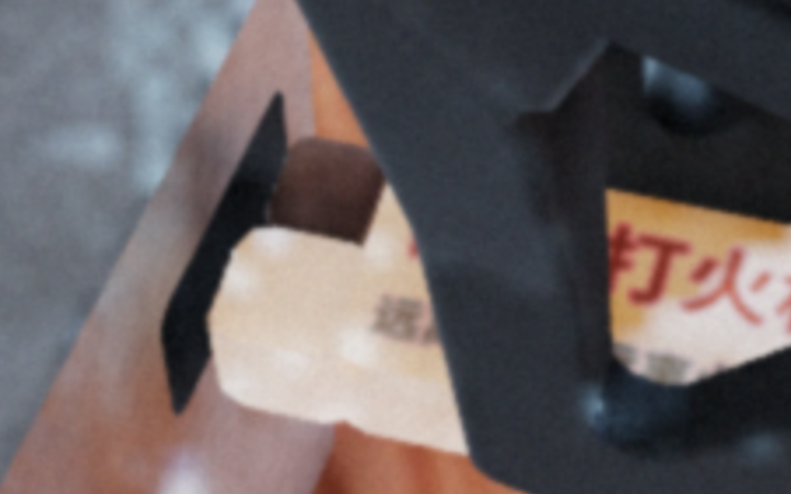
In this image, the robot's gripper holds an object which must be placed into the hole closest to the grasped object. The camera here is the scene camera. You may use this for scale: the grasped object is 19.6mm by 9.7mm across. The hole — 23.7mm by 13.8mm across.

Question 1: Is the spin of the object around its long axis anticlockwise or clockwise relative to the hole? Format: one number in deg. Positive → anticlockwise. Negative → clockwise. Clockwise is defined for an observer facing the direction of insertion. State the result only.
1.3

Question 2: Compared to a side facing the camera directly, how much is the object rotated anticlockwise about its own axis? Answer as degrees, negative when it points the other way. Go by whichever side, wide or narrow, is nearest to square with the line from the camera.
-33.5

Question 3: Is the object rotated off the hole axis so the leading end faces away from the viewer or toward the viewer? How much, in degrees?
Toward, 0.6 deg

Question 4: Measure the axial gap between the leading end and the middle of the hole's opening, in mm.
3 mm

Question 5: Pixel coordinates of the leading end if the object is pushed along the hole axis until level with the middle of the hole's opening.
(206, 250)

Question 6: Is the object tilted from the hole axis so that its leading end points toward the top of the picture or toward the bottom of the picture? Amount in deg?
Down, 4.5 deg

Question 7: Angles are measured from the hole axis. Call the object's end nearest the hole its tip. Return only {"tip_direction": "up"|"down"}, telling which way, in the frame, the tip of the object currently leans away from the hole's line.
{"tip_direction": "down"}

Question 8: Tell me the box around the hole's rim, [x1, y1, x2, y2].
[157, 78, 291, 428]

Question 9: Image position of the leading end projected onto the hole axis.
(265, 264)

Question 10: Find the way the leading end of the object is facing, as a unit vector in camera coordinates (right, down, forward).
[-0.96, -0.22, 0.16]

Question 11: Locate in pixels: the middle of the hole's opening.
(228, 253)

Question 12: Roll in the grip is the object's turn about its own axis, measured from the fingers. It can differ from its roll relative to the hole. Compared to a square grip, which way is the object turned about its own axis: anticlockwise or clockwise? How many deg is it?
Anticlockwise, 1.4 deg

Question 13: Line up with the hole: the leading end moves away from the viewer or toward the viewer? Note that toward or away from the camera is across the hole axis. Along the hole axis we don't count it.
Away

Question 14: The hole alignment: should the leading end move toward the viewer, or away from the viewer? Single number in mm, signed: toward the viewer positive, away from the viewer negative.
-6

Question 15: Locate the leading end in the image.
(244, 261)

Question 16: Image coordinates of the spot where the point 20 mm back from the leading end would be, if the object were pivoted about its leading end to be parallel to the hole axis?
(504, 339)
